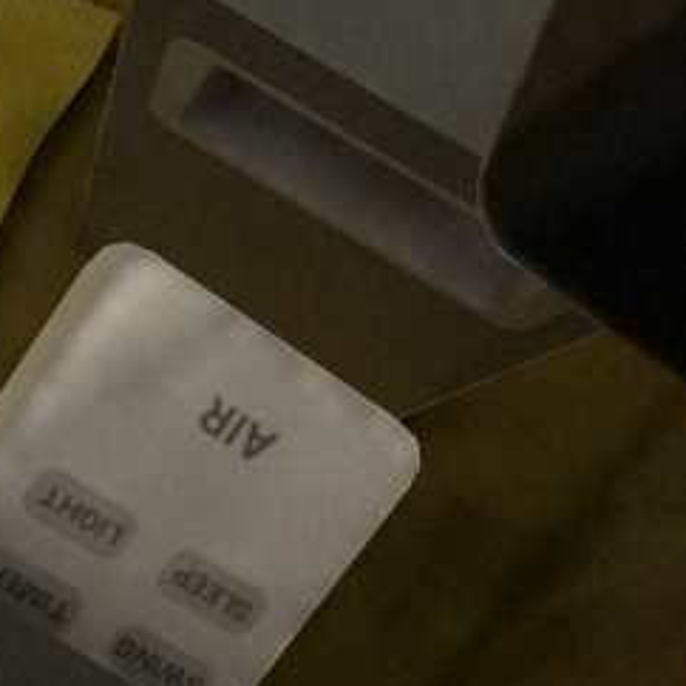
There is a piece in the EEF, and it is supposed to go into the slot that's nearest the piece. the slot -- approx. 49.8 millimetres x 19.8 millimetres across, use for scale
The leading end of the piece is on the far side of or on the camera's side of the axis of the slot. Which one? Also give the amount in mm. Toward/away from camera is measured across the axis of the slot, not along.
0.3 mm to the camera's side
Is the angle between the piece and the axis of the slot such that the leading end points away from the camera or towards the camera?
Towards
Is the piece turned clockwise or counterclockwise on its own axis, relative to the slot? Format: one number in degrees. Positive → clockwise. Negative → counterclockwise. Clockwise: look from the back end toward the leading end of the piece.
16
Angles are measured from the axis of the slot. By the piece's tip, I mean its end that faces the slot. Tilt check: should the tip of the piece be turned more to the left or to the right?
left
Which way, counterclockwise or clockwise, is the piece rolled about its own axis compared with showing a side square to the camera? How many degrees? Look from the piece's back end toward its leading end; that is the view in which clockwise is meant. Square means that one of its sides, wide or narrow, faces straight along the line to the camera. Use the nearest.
21 degrees clockwise
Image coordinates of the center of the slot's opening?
(356, 193)
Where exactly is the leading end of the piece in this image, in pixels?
(274, 336)
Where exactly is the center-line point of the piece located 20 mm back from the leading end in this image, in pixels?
(180, 466)
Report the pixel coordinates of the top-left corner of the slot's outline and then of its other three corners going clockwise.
(202, 54), (569, 273), (492, 315), (174, 125)
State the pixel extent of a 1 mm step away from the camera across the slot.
3.8
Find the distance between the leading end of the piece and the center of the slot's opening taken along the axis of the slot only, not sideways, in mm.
21.7
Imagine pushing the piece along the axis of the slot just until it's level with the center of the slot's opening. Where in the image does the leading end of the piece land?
(359, 193)
